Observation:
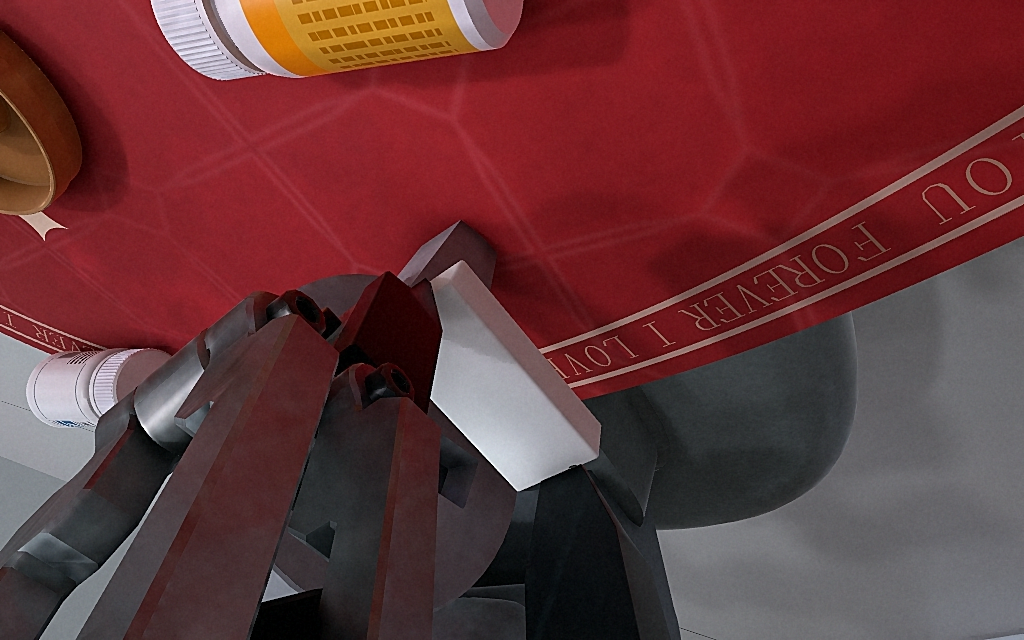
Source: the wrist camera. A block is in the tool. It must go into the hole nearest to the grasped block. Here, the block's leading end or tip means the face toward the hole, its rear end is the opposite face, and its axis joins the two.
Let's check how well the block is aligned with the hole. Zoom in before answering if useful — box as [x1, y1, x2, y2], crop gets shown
[200, 160, 660, 620]
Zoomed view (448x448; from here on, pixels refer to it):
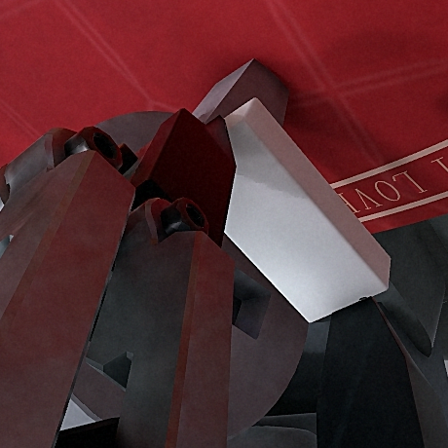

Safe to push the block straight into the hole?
No. Swing the block's rear end 6° down in the image and 13° closer to the camera, pivoting on its leading end. Roll it 11° counterclockwise, as seen from its rear end. Move the block 0.002 m down in the image and 0.004 m farther from the camera. Then slide it straight in.

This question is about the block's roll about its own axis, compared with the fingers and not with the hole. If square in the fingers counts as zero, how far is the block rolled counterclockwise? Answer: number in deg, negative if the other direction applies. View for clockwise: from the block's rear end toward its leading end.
0

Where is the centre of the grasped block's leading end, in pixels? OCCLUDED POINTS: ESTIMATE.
x=247, y=236

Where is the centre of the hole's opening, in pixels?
x=191, y=265

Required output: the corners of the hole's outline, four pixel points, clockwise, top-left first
x=121, y=184, x=272, y=292, x=256, y=340, x=94, y=233

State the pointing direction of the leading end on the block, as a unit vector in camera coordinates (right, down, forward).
[-0.77, 0.46, 0.44]

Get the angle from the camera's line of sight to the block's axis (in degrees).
56°

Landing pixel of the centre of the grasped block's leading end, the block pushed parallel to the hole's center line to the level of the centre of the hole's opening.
x=178, y=263

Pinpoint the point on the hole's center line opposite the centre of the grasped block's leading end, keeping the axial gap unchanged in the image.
x=260, y=240

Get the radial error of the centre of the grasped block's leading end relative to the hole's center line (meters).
0.004 m
